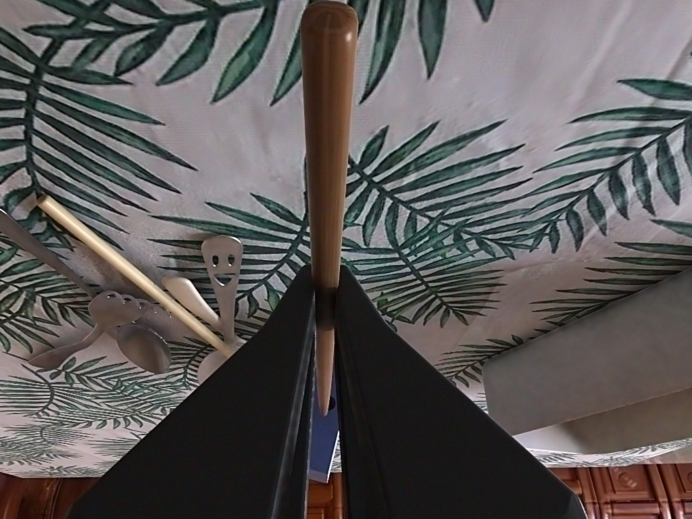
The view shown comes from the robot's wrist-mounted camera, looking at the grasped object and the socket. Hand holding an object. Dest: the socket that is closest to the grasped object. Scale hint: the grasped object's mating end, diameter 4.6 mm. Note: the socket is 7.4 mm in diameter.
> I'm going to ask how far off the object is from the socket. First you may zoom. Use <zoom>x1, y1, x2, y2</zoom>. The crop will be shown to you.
<zoom>270, 350, 370, 450</zoom>
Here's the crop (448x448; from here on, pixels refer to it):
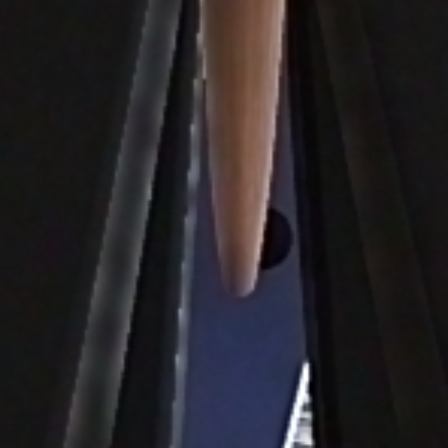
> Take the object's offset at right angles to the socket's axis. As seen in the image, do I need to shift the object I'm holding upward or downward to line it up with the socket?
upward
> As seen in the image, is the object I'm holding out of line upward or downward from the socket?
downward
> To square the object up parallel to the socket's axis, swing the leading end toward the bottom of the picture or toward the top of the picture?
Down
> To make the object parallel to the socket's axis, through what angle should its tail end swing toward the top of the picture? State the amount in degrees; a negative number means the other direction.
5
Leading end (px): (239, 281)
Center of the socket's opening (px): (260, 237)
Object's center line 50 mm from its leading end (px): (240, 187)
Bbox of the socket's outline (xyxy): [228, 205, 292, 270]
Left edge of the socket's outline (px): (228, 237)
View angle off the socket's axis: 15°
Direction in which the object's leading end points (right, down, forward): [-0.04, 0.46, 0.89]
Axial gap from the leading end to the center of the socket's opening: 0.005 m
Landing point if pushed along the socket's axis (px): (238, 292)
